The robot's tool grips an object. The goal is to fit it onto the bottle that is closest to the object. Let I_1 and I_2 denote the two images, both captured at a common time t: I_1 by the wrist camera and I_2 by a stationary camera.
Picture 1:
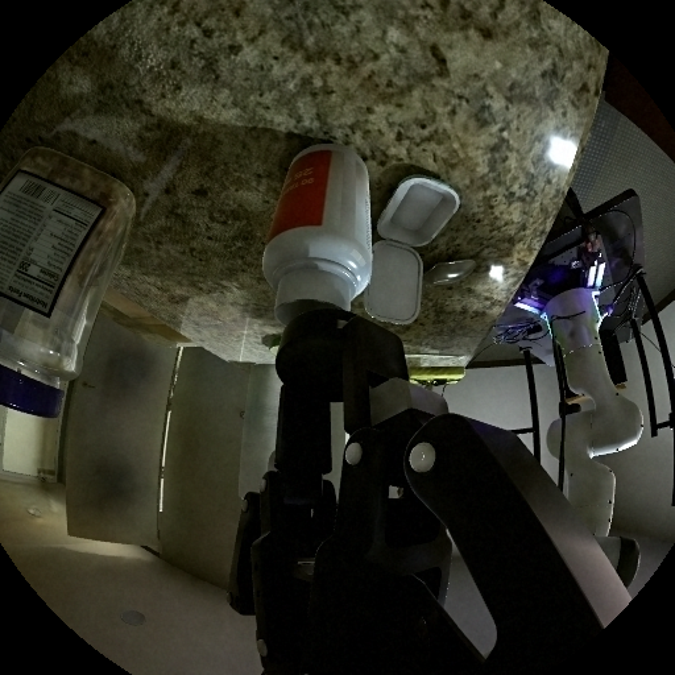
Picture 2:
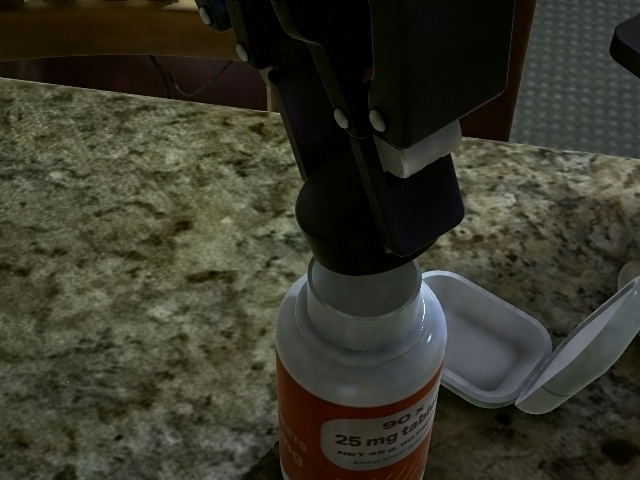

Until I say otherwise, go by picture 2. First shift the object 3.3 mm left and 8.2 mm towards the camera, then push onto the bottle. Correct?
No. Swing the object's rear end 21 degrees right and 7 degrees towards the camera, pivoting on its leading end. Then make that move, and slide it straight on.
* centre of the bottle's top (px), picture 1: (311, 318)
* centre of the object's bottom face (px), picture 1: (331, 346)
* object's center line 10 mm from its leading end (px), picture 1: (329, 366)
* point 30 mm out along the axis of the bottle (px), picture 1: (305, 390)
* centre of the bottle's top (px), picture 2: (364, 274)
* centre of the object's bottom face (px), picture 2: (380, 224)
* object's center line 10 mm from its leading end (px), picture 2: (368, 197)
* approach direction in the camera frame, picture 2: [-0.01, 0.66, 0.75]
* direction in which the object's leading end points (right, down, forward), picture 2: [0.34, 0.72, 0.61]
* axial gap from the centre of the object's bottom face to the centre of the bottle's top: 11.9 mm
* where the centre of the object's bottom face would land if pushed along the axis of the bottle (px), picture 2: (377, 252)
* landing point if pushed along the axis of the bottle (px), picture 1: (332, 320)
